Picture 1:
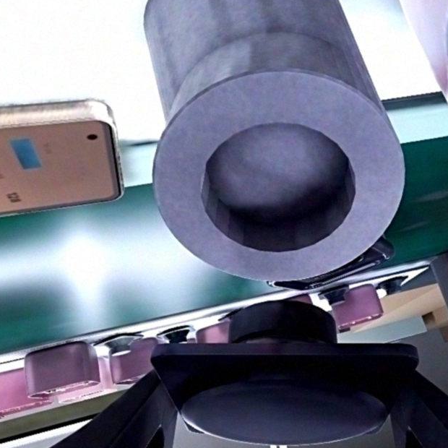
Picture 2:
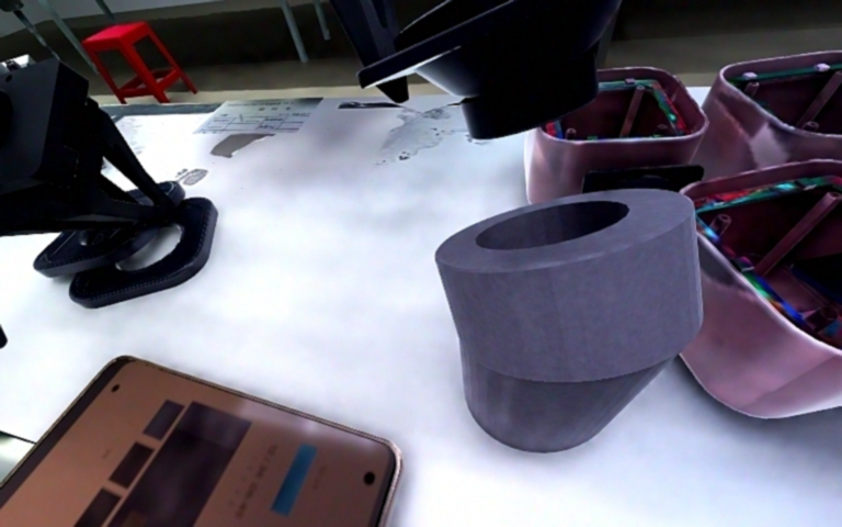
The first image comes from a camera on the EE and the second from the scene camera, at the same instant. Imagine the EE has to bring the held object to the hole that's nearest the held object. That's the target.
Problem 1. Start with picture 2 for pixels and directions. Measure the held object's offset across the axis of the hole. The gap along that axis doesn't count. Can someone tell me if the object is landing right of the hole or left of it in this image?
It's landing right of it.
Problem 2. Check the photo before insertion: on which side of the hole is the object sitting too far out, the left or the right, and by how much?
The right, 1.4 mm
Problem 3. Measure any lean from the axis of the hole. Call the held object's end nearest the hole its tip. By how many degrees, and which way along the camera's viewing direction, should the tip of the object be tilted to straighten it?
12° toward the camera
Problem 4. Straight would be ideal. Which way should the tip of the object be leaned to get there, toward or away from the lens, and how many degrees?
Toward the lens, 12°
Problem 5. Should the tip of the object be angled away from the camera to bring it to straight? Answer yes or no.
no
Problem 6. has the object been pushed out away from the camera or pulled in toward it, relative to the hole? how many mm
pulled in toward the camera, 20.9 mm
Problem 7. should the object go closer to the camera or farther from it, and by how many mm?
farther from the camera, 20.9 mm
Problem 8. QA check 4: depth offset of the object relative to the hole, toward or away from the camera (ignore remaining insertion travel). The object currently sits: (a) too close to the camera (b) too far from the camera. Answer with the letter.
a
